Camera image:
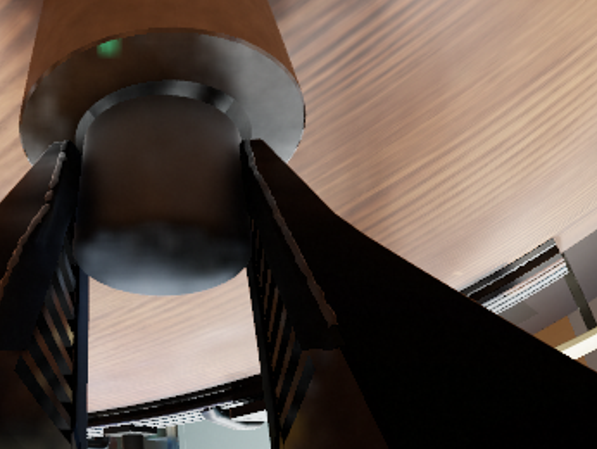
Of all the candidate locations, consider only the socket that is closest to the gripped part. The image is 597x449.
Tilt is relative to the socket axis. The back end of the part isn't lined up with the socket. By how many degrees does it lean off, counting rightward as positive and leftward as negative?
-3°
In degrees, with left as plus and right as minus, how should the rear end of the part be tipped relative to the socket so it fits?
-3°
